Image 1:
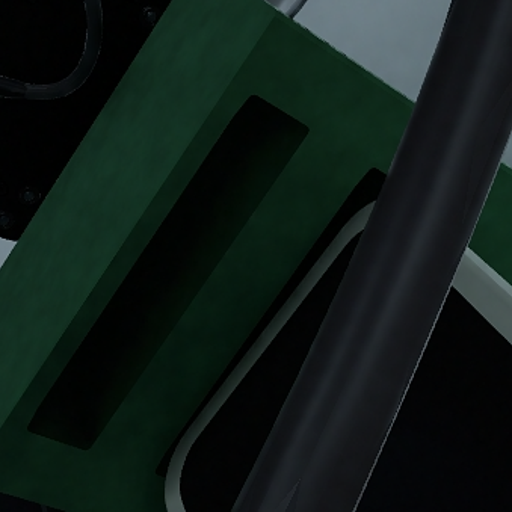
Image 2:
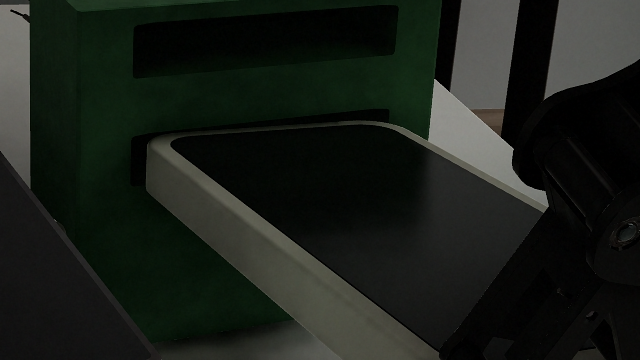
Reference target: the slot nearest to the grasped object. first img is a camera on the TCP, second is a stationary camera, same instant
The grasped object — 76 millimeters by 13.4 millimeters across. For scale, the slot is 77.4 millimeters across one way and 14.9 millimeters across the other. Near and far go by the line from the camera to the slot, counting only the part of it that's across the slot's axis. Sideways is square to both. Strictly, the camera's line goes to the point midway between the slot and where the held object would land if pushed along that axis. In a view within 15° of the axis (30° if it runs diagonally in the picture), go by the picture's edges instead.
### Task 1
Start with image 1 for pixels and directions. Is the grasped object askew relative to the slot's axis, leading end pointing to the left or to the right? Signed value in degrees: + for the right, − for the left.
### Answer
2
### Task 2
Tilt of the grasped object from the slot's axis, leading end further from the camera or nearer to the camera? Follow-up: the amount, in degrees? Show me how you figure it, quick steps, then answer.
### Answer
If it were straight, the grasped object would be seen about 41° from end-on
It's seen about 36° from end-on
Its tail end leans 41 - 36 = 5° nearer to the camera, so its leading end points further from the camera
Final answer: 5° further
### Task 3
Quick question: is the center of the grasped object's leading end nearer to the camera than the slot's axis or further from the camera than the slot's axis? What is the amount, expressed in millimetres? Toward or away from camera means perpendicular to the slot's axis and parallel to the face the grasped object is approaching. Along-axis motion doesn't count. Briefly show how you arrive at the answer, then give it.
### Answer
Image 1: leading end at (286, 342), slot at (284, 337)
Image 2: leading end at (264, 148), slot at (264, 145)
Let g be the gap along the axis, d the offset away from image 1's camera, and s the offset to the right in image 1
s ≈ -0.3 mm
In image 1 it looks 1.0 mm out along the axis: 0.65 g + 0.76 d = 1.0
In image 2 it looks 0.5 mm across the axis (down is positive): 0.95 d - 0.32 s = 0.5
Solving: g = 1.0 mm, d = 0.4 mm
Final answer: 0.4 mm further
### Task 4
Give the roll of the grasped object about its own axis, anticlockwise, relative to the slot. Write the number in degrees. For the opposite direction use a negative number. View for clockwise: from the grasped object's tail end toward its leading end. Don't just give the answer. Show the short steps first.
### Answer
Across its leading end, its midline runs from (194, 460) to (382, 218)
Matched to the slot, that would run from (199, 462) to (377, 215)
So it's rolled about 2° clockwise
Final answer: -2
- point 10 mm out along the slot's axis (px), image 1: (303, 365)
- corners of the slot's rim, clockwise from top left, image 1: (370, 164), (422, 196), (207, 491), (151, 472)
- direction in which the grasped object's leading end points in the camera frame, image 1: [-0.27, -0.39, 0.88]
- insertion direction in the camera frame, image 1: [-0.33, -0.43, 0.84]
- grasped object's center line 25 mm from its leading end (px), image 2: (303, 174)
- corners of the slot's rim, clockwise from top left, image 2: (131, 135), (389, 107), (385, 155), (130, 186)
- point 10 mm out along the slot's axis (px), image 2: (279, 158)
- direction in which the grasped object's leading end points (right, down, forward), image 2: [-0.44, -0.30, 0.85]
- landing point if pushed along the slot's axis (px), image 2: (262, 146)
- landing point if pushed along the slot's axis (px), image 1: (284, 339)
